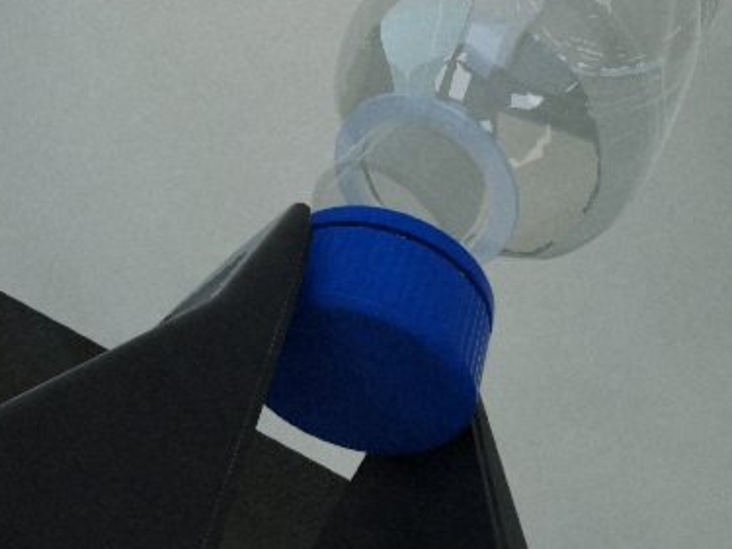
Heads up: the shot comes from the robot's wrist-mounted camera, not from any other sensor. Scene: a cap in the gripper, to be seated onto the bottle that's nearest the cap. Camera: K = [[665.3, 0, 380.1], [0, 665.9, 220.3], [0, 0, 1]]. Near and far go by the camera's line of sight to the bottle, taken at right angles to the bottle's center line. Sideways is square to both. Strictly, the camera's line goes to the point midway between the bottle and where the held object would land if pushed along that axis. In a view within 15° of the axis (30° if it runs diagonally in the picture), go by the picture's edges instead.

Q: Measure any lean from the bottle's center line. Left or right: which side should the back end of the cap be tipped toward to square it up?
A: Left
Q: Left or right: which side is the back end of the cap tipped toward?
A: Right
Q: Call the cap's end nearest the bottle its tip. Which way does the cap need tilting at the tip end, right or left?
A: Right
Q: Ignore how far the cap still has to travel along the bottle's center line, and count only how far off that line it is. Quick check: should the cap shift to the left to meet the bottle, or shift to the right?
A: It should shift to the left.
